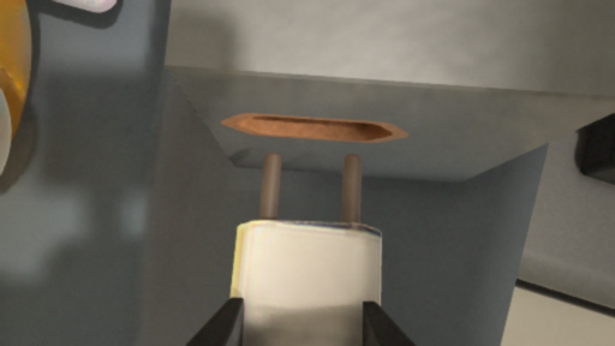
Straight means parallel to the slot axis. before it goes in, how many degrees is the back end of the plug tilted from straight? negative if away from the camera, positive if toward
+10°
